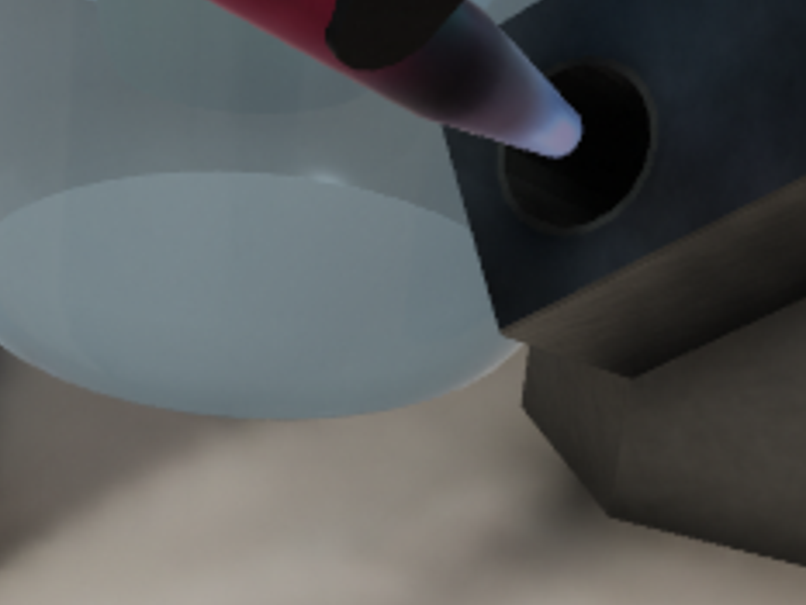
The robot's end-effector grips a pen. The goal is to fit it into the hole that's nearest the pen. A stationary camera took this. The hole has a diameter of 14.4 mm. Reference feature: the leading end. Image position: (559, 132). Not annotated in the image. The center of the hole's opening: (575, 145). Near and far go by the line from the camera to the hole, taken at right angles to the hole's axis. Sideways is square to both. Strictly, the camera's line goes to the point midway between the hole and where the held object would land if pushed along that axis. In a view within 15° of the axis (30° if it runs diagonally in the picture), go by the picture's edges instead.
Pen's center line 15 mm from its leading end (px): (467, 74)
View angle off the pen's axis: 34 degrees
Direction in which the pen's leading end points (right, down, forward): [0.55, 0.23, 0.80]
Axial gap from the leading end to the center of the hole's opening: 3.2 mm
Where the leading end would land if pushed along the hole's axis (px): (578, 142)
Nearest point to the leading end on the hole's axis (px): (555, 135)

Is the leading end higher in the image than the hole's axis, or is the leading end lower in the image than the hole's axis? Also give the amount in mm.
Higher, 0.3 mm

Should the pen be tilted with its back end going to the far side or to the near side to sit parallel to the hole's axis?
Far side

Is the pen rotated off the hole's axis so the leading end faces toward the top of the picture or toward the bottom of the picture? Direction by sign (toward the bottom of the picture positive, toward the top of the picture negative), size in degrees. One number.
2

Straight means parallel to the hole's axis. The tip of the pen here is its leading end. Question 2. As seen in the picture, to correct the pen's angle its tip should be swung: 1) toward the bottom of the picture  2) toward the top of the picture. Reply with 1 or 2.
2
